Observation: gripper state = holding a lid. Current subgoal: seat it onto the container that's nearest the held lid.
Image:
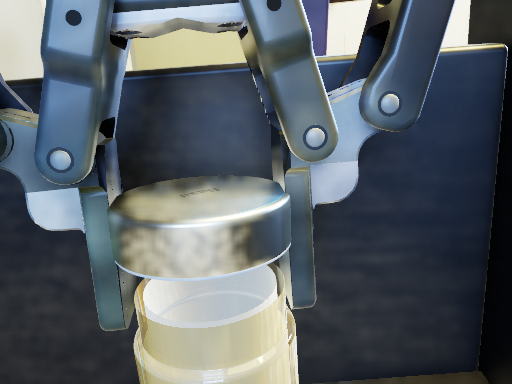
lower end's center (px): (204, 243)
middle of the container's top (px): (214, 321)
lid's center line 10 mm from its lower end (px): (201, 205)
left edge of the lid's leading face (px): (114, 252)
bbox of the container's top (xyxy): [135, 283, 291, 374]
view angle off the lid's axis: 69.9°
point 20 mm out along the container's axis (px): (206, 254)
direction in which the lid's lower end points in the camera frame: [0.05, 0.97, 0.24]
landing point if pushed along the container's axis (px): (213, 322)
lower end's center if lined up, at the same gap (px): (205, 242)

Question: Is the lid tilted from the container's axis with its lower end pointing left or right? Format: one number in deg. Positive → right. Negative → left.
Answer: -1.7

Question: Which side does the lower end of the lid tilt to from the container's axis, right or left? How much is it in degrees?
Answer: left, 1.7°

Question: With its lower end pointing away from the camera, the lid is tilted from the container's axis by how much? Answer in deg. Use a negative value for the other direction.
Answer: -3.5

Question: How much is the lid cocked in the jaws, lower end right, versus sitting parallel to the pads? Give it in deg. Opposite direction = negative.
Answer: -1.3
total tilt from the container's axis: 3.9°
